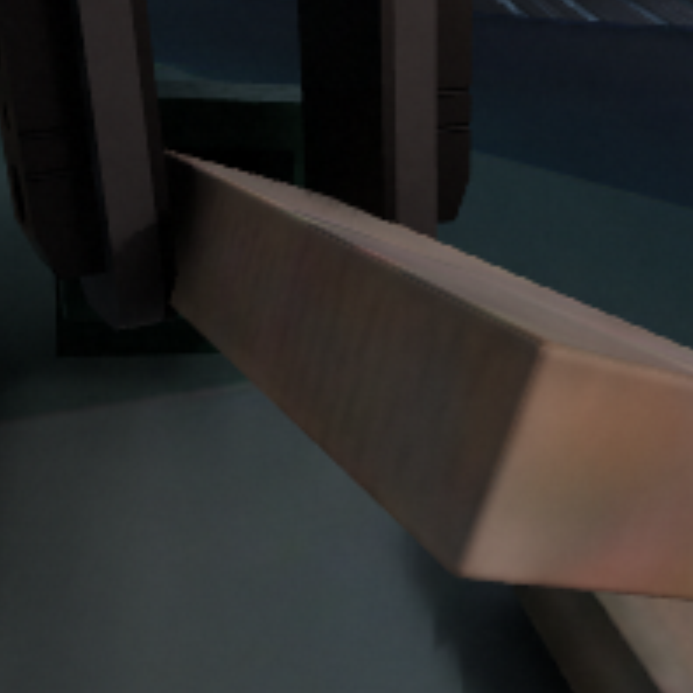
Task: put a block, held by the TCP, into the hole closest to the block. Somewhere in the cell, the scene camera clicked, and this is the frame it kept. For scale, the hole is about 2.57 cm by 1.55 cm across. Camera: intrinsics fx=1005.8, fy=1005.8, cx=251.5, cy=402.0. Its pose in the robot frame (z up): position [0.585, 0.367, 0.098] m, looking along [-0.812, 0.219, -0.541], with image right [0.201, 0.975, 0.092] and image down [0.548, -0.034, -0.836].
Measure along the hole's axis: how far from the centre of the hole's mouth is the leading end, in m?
Hard to tell when looking along the axis: probably 0.007 to 0.023 m. A look from the side would settle it.
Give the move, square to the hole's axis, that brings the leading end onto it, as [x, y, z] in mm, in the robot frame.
[0.0, -0.4, -0.2]
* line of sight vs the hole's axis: 14 degrees
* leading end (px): (235, 231)
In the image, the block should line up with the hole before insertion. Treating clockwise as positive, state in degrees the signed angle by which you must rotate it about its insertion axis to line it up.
-15°
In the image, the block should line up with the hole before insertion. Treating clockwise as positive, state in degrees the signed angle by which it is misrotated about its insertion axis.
+15°
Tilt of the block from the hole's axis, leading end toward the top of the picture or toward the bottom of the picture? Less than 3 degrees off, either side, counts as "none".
none
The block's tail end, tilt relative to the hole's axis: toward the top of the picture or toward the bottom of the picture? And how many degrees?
1 degree down
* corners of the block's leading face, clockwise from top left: (158, 147), (338, 198), (304, 305), (126, 265)
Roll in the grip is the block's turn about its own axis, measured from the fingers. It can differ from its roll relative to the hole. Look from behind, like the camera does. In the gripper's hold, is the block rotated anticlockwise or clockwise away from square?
It's rotated clockwise by 21 degrees.
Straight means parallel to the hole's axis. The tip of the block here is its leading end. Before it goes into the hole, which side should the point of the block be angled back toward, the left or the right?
It should be angled back toward the right.
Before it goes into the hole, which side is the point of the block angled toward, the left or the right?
It's angled toward the left.
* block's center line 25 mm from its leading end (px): (317, 282)
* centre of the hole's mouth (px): (204, 203)
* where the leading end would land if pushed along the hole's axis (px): (207, 201)
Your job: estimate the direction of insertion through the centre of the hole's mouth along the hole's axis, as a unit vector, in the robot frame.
[-0.98, 0.00, -0.21]
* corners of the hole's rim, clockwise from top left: (114, 145), (295, 150), (287, 256), (113, 256)
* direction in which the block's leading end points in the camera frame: [-0.35, -0.36, 0.86]
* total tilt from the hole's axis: 8 degrees
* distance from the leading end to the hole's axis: 0.000 m
